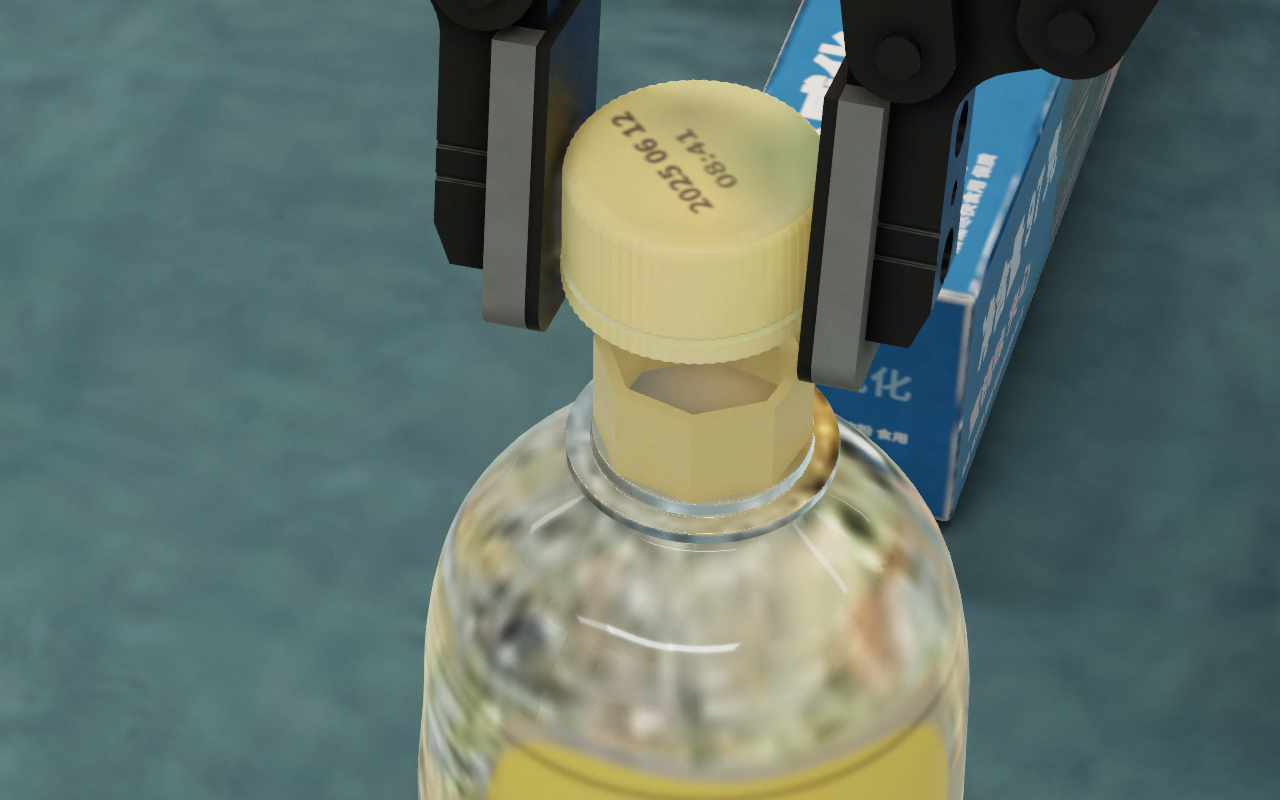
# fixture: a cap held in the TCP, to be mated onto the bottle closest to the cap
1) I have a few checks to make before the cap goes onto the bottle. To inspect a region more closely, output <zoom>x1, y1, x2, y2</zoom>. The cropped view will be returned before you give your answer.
<zoom>470, 80, 970, 580</zoom>
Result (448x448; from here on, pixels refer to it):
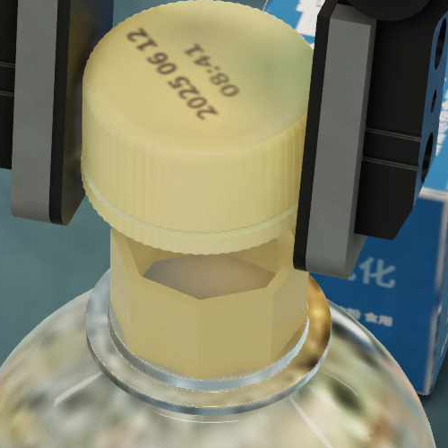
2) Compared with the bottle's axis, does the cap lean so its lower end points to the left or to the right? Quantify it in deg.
1° right
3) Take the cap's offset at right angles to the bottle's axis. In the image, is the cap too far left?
Yes
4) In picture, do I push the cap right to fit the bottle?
Yes
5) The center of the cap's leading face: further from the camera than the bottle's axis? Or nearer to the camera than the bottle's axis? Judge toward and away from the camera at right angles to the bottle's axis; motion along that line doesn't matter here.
Further
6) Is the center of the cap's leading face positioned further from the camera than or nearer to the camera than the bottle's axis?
Further
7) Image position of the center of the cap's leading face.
(202, 172)
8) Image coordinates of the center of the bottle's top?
(210, 238)
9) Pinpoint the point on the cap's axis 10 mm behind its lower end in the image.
(203, 113)
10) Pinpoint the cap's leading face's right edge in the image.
(324, 174)
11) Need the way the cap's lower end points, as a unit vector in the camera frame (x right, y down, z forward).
[0.00, 0.72, 0.69]
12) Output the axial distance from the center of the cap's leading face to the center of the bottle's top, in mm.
9.5
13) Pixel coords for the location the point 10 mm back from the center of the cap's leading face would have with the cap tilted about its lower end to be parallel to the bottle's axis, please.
(204, 113)
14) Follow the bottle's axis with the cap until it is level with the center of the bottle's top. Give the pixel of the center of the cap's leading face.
(201, 226)
